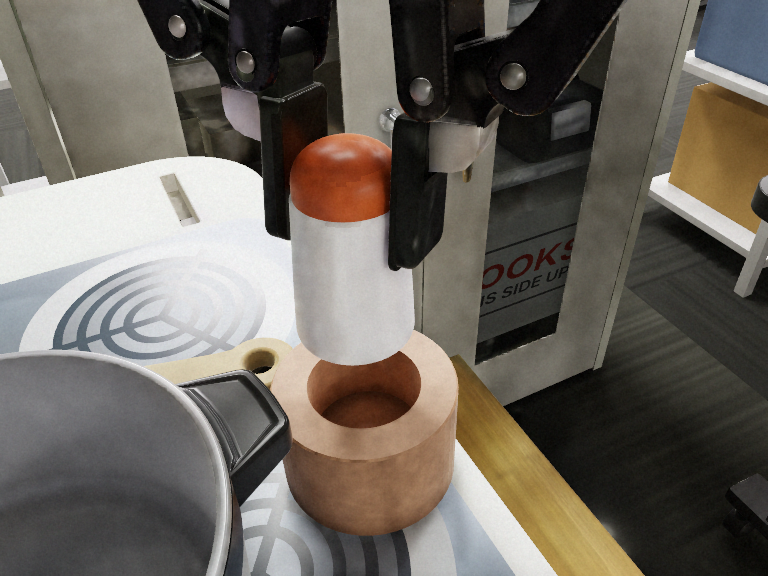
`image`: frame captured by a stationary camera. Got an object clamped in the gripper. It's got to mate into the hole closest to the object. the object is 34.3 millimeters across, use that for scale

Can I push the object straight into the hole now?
Not yet. Move the object 1.1 mm right and 3.9 mm to the near side. Then guide it straight in.

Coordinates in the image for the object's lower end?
x=355, y=327

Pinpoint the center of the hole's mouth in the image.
x=363, y=382

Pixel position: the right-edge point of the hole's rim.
x=420, y=377

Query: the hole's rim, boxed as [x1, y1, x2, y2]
[306, 343, 421, 428]

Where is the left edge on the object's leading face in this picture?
x=298, y=331

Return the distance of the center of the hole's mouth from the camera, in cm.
20.1 cm

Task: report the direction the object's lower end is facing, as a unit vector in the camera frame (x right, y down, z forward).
[0.02, 0.78, 0.62]

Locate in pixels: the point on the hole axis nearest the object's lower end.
x=360, y=336
